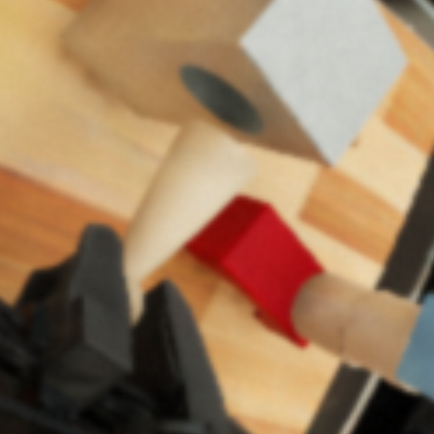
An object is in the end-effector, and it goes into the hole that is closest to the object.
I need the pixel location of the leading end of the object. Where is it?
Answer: (221, 146)
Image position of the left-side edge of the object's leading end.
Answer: (185, 118)
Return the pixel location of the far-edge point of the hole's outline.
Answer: (212, 113)
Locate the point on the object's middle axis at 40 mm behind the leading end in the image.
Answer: (129, 267)
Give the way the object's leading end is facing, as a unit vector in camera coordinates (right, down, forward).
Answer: [0.61, -0.79, 0.05]
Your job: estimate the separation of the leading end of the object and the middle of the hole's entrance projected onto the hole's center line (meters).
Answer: 0.0095 m
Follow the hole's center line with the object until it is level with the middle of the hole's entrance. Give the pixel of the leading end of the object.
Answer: (242, 119)
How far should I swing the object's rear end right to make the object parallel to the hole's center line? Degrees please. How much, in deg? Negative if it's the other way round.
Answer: -1
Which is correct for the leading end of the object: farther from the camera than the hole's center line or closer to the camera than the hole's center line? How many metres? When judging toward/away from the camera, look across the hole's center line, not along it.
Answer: Hard to tell from this view: probably between 0.0030 m closer and 0.0090 m farther. A closer look or another angle would help.
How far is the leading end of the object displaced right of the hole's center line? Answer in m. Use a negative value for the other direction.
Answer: +0.0076
